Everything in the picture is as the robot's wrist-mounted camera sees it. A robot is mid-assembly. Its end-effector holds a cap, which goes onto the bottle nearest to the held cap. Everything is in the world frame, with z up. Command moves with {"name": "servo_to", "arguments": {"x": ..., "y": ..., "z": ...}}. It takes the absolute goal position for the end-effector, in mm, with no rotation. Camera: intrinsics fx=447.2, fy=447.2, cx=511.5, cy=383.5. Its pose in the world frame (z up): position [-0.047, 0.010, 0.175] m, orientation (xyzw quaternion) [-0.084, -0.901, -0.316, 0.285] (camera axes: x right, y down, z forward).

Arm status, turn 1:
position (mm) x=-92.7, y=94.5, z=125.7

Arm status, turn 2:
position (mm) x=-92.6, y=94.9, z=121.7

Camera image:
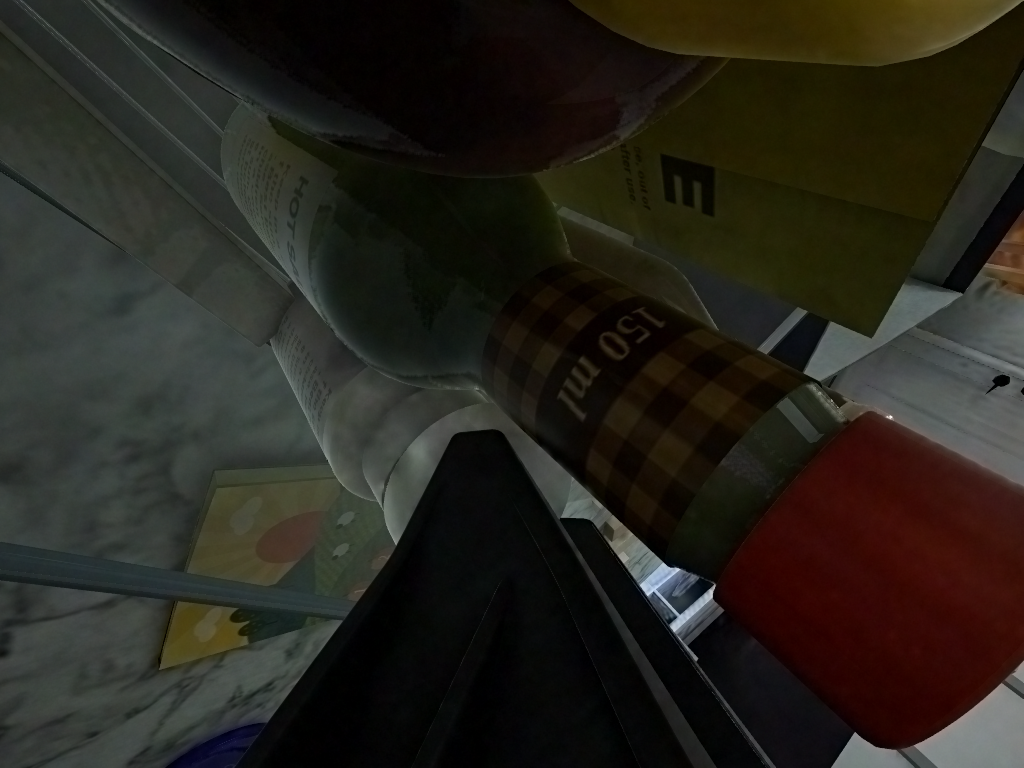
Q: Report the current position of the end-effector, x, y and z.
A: x=-92.6, y=94.9, z=121.7
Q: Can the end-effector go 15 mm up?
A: {"name": "servo_to", "arguments": {"x": -92.6, "y": 94.9, "z": 136.7}}
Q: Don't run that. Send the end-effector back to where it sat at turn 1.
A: {"name": "servo_to", "arguments": {"x": -92.7, "y": 94.5, "z": 125.7}}
